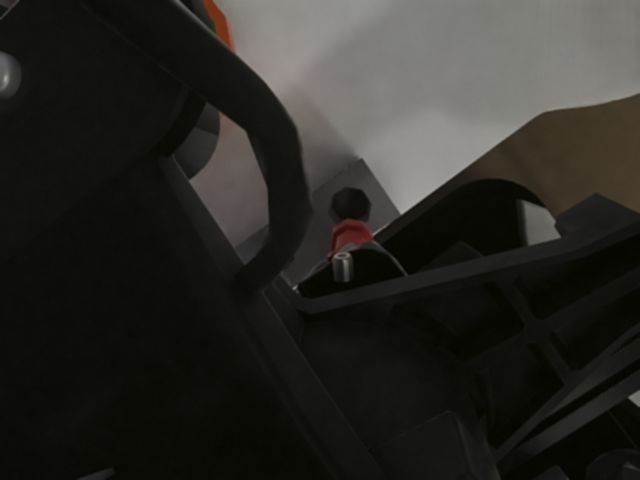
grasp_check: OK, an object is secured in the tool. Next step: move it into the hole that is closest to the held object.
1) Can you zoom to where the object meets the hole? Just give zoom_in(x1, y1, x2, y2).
zoom_in(290, 120, 460, 290)
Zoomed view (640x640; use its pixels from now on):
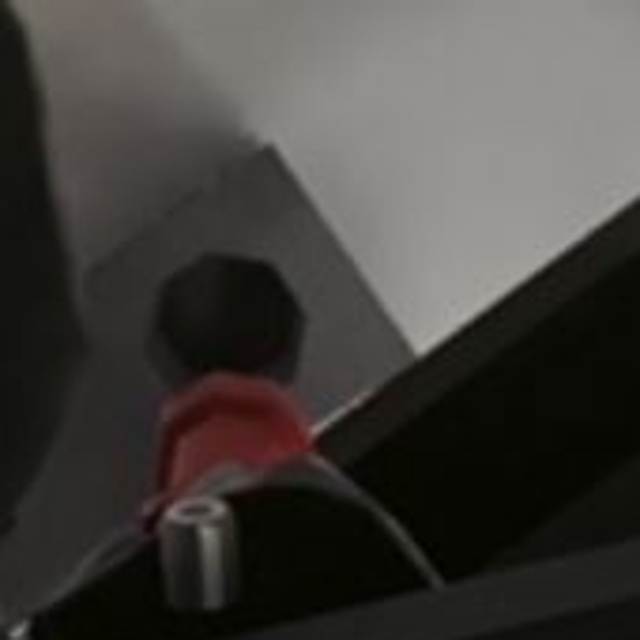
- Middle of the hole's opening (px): (224, 334)
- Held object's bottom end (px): (233, 444)
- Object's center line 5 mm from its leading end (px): (232, 457)
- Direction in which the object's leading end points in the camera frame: [0.09, -0.33, 0.94]
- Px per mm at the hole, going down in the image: 7.2

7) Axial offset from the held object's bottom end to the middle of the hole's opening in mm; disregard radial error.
Unclear from nearly end-on: about 15 to 41 mm. A look from the side would settle it.
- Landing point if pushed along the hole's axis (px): (234, 422)
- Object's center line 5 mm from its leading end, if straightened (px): (232, 450)

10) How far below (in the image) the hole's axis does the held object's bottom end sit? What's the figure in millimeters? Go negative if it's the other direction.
+12.2

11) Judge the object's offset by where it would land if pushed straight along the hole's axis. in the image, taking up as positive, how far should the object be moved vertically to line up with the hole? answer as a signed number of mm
+12.2 mm

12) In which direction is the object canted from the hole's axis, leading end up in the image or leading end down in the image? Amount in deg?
Up, 11°

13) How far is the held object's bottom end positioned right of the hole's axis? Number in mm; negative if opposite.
+1.4
